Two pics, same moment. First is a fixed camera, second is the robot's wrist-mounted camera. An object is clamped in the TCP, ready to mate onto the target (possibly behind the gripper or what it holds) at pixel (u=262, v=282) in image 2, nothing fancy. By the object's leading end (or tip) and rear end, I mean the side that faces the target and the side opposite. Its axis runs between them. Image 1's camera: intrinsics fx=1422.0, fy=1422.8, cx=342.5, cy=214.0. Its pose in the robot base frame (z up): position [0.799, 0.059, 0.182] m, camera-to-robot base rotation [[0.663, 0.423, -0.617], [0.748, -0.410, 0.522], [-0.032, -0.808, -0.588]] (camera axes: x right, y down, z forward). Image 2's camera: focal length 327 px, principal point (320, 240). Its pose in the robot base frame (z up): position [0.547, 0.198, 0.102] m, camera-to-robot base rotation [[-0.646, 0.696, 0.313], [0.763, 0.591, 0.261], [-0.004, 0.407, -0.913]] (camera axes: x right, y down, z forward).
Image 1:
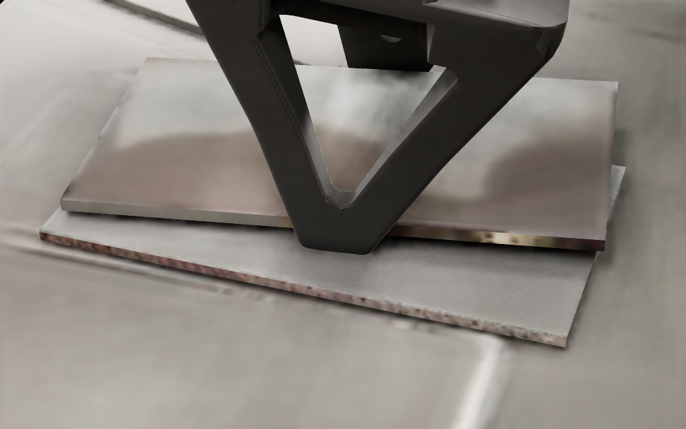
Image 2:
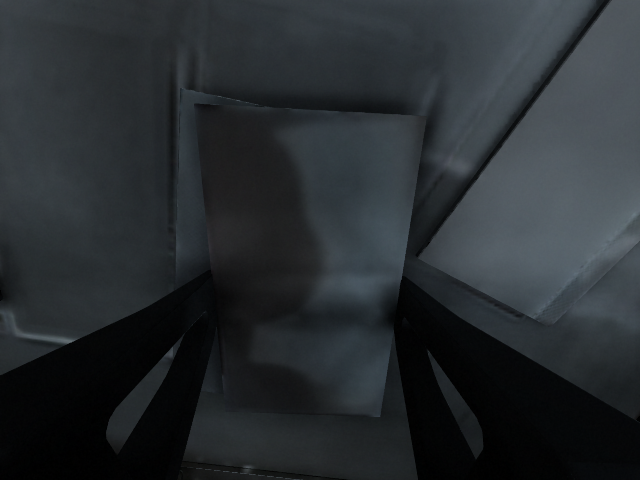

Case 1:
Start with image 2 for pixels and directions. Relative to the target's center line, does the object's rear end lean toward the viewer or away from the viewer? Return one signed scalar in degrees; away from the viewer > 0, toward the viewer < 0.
-1
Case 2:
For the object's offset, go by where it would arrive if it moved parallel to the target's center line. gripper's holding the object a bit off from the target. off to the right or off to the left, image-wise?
to the right
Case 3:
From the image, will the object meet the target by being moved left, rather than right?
Yes
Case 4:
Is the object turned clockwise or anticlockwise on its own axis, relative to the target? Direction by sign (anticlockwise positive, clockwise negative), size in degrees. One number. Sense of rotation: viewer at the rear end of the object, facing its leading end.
9
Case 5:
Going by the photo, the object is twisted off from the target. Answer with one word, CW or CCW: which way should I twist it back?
CW
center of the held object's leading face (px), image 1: (352, 148)
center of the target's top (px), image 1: (338, 197)
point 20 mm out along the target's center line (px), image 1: (335, 119)
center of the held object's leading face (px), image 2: (307, 289)
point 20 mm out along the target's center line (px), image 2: (251, 318)
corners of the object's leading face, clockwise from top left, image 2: (197, 103), (425, 114), (378, 411), (227, 406)
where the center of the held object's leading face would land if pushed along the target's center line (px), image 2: (307, 285)
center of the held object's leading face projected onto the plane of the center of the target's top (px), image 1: (352, 157)
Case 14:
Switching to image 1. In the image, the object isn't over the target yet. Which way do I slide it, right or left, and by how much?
Left, 3.5 mm
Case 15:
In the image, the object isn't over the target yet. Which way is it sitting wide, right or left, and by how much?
Right, 3.5 mm
